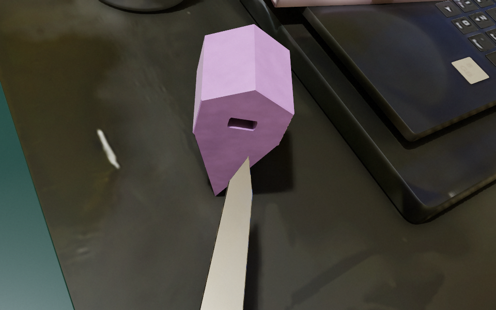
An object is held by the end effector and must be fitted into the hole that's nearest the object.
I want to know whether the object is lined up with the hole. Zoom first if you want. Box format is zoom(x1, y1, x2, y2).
zoom(160, 50, 330, 220)
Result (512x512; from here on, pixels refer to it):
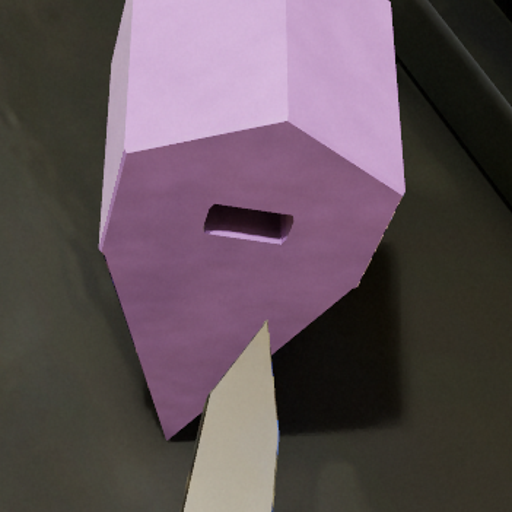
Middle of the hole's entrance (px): [248, 224]
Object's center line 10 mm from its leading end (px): [248, 389]
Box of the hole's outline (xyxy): [201, 203, 296, 244]
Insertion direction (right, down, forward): [-0.01, -0.82, 0.57]
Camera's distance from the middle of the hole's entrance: 20.7 cm
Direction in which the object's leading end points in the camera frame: [0.20, -0.80, 0.57]
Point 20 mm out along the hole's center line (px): [248, 347]
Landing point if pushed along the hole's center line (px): [263, 209]
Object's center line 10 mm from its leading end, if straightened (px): [265, 391]

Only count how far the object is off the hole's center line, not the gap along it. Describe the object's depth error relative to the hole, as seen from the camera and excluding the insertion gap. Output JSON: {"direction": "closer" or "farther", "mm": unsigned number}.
{"direction": "closer", "mm": 3.2}

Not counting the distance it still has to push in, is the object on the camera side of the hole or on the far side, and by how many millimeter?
On the camera side, 3.2 mm.

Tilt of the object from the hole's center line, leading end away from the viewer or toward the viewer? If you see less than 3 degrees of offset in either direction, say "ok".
ok

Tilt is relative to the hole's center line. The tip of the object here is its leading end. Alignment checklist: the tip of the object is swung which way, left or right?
right

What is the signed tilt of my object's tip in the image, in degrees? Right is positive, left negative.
12°

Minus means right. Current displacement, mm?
-2.1 mm

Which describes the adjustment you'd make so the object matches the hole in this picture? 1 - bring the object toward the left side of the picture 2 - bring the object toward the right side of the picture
1

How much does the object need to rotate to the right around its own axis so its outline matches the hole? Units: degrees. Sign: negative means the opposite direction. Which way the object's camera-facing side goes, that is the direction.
2

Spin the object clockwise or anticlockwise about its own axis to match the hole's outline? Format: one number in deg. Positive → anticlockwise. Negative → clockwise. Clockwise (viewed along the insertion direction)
-2
